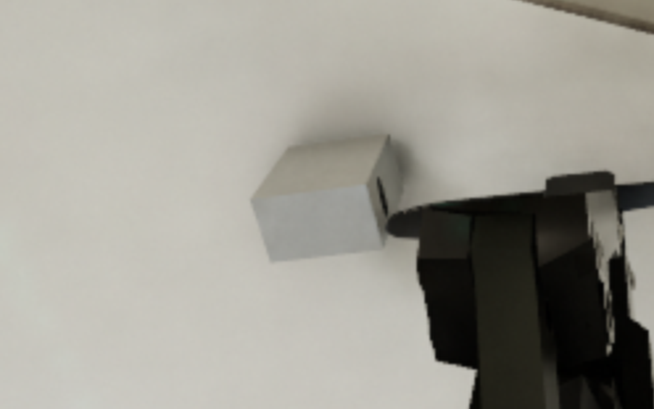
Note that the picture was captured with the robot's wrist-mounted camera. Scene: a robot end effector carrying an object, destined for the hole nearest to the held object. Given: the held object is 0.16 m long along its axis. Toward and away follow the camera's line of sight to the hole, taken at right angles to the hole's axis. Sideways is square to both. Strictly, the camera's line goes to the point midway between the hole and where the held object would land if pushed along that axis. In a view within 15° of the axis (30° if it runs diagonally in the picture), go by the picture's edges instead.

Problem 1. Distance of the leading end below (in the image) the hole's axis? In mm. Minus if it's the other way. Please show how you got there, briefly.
Leading end at (386, 227), hole at (382, 197)
Gap along the axis ≈ 2.5 mm
Pushed straight in, it lands at (378, 228)
Its miss has a component of 30.2 px toward the bottom of the picture
Scale that way ≈ 3.3 px/mm
Offset = 30.2 / 3.3 = 9.2 mm
Answer: 9.2
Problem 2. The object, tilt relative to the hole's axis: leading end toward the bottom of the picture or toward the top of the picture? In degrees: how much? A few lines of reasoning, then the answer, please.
Leading end at (386, 227)
50 mm back along its center line: (539, 206)
If it were straight, that would be at (540, 208)
The difference has a component of 1.7 px toward the top of the picture
At about 3.48 px/mm, that's 1.7 / 3.48 = 0.5 mm
Its tail end leans asin(0.5 / 50) = 1° that way, so its leading end points toward the bottom of the picture
Answer: 1° down
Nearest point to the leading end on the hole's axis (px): (390, 196)
